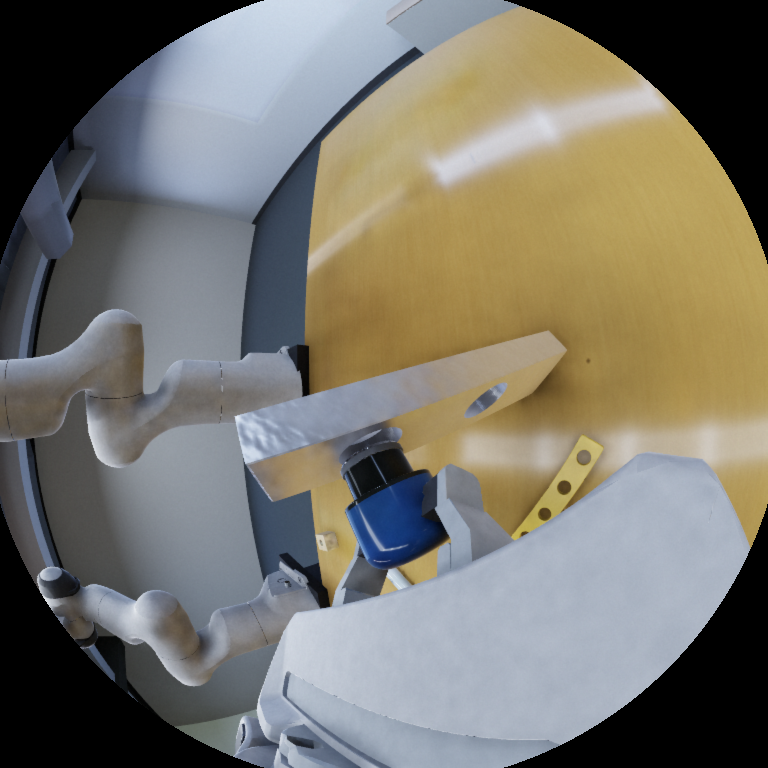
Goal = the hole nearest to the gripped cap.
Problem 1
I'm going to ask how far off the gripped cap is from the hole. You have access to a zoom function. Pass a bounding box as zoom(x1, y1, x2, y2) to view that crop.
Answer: zoom(300, 390, 490, 580)
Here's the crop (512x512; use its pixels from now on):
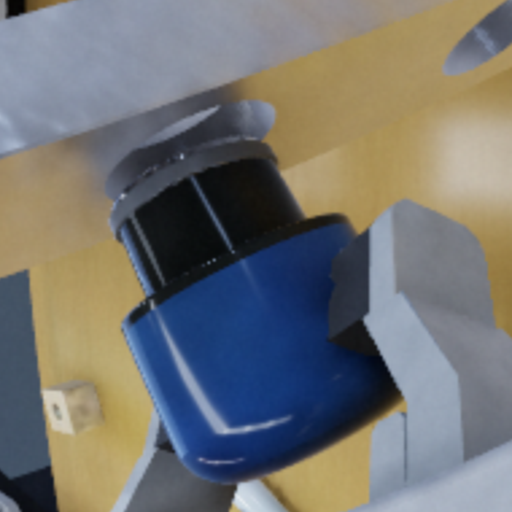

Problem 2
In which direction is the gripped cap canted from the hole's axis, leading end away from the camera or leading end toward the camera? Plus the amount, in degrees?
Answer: away, 1 degree

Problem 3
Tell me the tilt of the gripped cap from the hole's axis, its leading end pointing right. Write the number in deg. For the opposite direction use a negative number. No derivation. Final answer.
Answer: 1

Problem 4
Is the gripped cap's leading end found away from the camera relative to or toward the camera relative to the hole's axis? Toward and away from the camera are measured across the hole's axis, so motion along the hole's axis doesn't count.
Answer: away

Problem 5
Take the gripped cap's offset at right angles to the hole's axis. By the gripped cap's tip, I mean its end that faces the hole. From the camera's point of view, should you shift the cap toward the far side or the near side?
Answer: The near side
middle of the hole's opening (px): (192, 155)
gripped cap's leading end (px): (187, 181)
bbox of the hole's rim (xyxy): [104, 100, 275, 203]
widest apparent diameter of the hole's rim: 189 px
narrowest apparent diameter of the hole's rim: 65 px
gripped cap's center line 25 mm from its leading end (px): (251, 305)
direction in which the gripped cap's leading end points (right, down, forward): [-0.44, -0.73, 0.52]
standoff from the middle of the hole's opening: 2 mm
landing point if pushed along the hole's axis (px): (182, 170)
